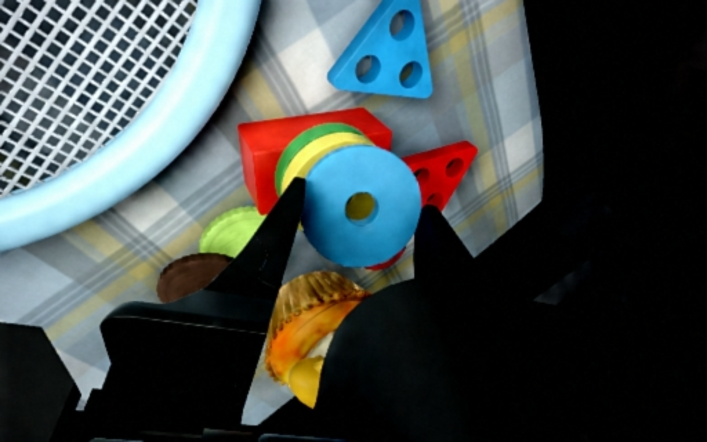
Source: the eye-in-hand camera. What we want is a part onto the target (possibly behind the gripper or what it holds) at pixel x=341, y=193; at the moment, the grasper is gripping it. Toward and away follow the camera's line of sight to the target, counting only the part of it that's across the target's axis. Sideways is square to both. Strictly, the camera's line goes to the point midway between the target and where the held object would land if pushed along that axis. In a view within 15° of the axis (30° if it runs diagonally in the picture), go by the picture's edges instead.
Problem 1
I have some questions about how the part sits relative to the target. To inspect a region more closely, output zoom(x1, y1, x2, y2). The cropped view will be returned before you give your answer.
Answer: zoom(280, 110, 470, 300)
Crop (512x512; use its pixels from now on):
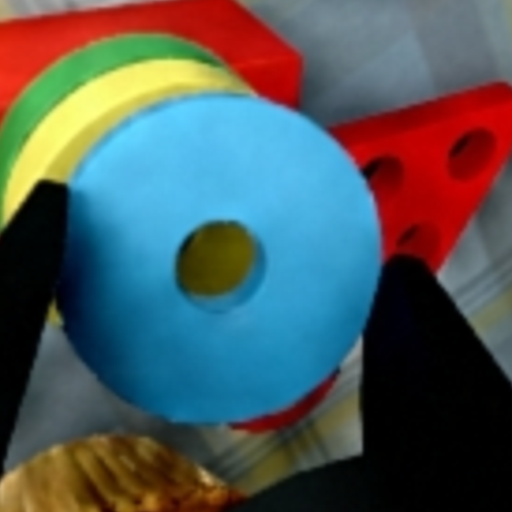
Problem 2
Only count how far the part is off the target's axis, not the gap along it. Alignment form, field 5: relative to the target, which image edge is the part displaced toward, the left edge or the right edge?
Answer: Right edge
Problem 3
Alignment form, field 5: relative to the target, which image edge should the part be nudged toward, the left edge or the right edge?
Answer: Left edge
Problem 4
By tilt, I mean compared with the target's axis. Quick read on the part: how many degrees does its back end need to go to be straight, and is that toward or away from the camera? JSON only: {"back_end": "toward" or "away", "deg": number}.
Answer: {"back_end": "away", "deg": 26.4}
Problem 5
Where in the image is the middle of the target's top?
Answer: (166, 224)
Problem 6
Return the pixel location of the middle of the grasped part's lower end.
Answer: (210, 253)
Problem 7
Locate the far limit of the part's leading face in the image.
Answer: (302, 371)
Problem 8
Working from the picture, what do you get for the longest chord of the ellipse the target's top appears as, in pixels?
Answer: 311
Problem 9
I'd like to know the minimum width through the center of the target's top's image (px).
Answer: 238
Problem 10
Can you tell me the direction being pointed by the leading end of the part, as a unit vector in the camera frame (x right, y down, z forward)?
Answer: [-0.16, -0.25, 0.96]
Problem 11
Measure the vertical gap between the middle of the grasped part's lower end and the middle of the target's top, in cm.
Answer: 1.05
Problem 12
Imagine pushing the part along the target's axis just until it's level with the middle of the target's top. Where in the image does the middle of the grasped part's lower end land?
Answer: (180, 215)
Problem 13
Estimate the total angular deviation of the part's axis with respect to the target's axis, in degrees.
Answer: 26.4
